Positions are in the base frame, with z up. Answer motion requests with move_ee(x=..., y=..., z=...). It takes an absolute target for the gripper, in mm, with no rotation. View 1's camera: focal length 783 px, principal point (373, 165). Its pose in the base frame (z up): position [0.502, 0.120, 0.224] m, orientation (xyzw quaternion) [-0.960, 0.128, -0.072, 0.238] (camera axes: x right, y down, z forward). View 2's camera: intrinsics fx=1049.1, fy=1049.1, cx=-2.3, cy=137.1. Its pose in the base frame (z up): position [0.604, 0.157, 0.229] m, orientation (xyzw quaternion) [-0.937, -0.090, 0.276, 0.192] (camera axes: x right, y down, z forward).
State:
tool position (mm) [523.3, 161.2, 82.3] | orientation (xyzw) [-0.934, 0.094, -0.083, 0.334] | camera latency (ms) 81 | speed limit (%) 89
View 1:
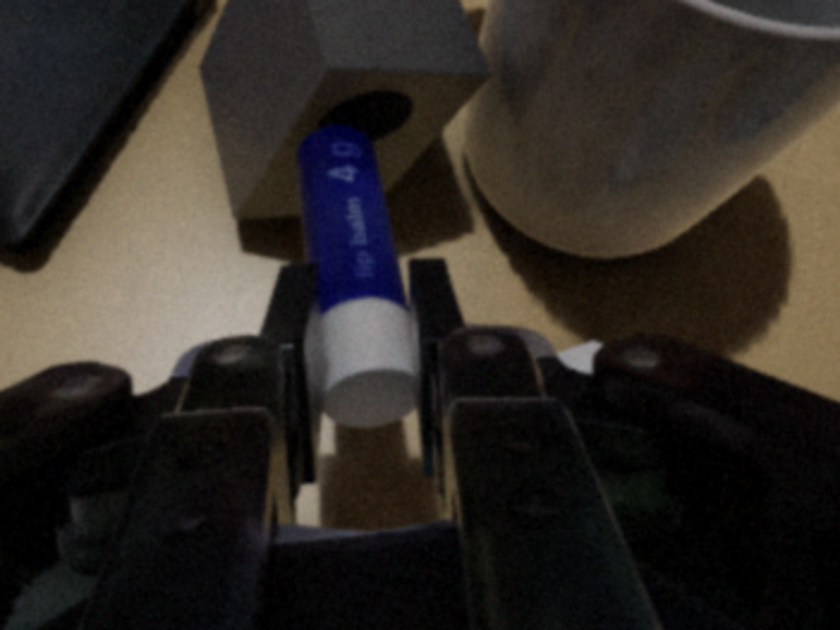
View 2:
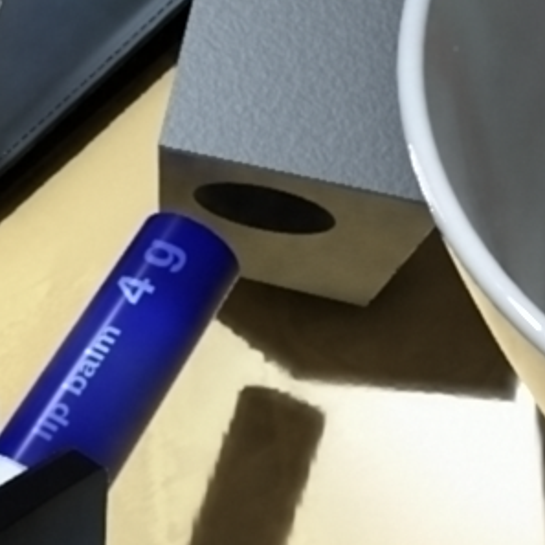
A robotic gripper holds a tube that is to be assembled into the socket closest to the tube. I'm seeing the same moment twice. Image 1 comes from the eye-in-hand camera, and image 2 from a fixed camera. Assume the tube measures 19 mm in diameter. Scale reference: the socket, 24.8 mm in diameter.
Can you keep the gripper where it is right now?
move_ee(x=523.3, y=161.2, z=82.3)
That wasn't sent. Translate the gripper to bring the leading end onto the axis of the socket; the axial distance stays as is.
move_ee(x=533.8, y=161.2, z=80.1)
